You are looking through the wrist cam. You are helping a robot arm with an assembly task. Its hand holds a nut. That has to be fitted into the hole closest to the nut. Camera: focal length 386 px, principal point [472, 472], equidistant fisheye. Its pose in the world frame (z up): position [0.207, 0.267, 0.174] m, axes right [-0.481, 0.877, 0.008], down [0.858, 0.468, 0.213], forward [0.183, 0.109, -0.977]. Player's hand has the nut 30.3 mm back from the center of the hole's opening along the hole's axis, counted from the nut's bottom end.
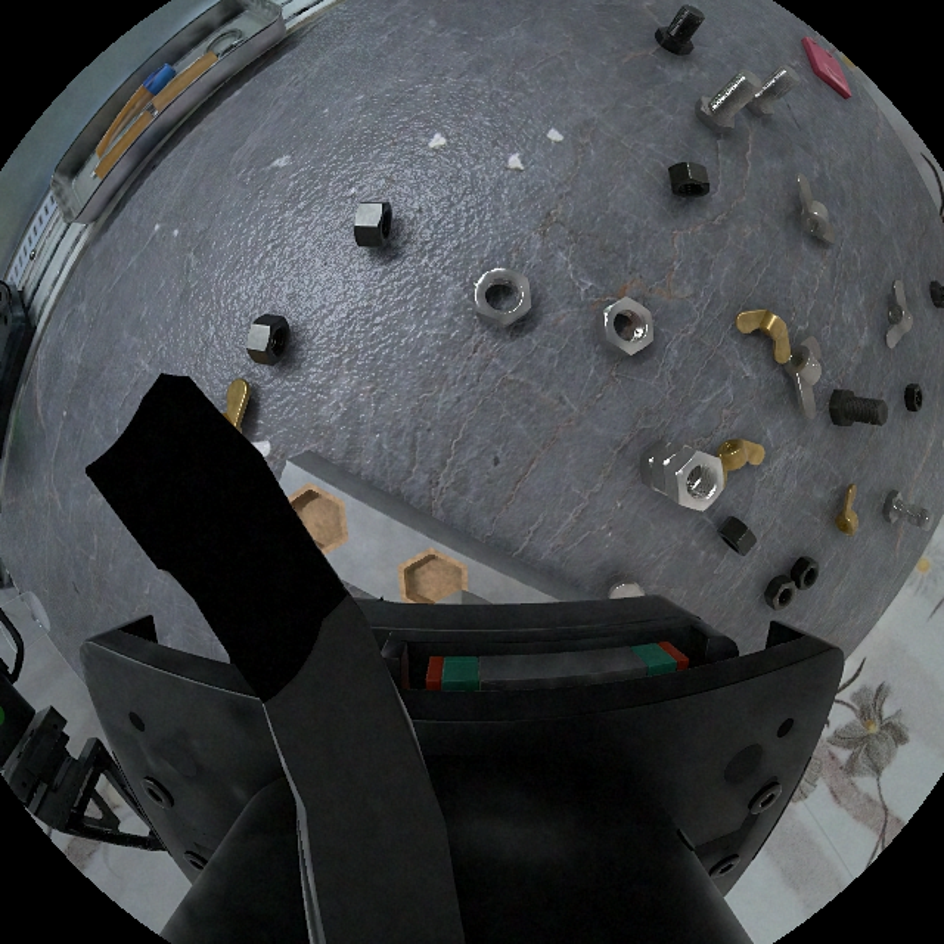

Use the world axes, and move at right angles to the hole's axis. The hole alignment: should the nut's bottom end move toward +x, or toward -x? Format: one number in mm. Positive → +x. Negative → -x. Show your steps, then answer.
Move to the right ≈ -13.2 mm, along [-0.38, 0.92, 0.00]
Move further from the camera ≈ 3.0 mm, along [0.92, 0.38, 0.00]
x: -13.2 × -0.38 + 3.0 × 0.92 = 7.8 mm
Answer: 7.8

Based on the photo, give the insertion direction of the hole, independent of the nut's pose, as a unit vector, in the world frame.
[0.00, 0.00, -1.00]

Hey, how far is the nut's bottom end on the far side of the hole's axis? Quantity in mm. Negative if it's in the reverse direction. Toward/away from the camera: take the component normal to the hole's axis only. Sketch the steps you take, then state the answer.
Leading end at [463, 619], hole at [433, 583]
Gap along the axis ≈ 30.3 mm
Pushed straight in, it lands at [464, 580]
Its miss has a component of 5.9 px nearer to the camera
Scale that way ≈ 1.99 px/mm
Offset = 5.9 / 1.99 = 3.0 mm
Answer: -3.0

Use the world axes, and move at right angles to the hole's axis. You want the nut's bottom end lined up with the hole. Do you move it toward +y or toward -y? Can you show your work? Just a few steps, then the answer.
Move to the right ≈ -13.2 mm, along [-0.38, 0.92, 0.00]
Move further from the camera ≈ 3.0 mm, along [0.92, 0.38, 0.00]
y: -13.2 × 0.92 + 3.0 × 0.38 = -11.0 mm
Answer: -y

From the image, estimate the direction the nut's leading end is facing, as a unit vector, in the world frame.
[0.03, 0.01, -1.00]

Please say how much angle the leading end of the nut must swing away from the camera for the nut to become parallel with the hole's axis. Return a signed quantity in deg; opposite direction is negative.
-2
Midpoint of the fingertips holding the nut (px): [462, 628]
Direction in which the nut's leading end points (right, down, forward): [-0.01, -0.18, 0.98]
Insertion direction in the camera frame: [-0.01, -0.21, 0.98]
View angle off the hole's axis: 29°
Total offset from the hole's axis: 13.5 mm
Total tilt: 2°
